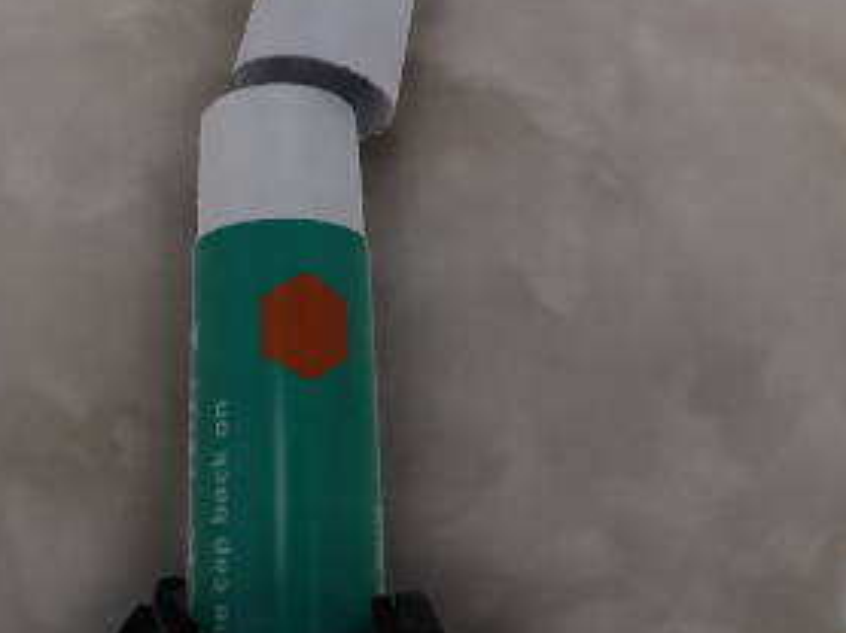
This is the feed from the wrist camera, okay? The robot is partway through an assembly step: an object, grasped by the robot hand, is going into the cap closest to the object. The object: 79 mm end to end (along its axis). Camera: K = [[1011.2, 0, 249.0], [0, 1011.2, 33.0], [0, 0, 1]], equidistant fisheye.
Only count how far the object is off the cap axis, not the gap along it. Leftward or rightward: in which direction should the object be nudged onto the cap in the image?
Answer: Rightward
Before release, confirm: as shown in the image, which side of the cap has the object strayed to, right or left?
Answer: Left
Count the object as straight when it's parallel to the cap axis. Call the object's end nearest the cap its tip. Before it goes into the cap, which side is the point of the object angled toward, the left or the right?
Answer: It's angled toward the left.
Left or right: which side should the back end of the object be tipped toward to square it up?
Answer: Left
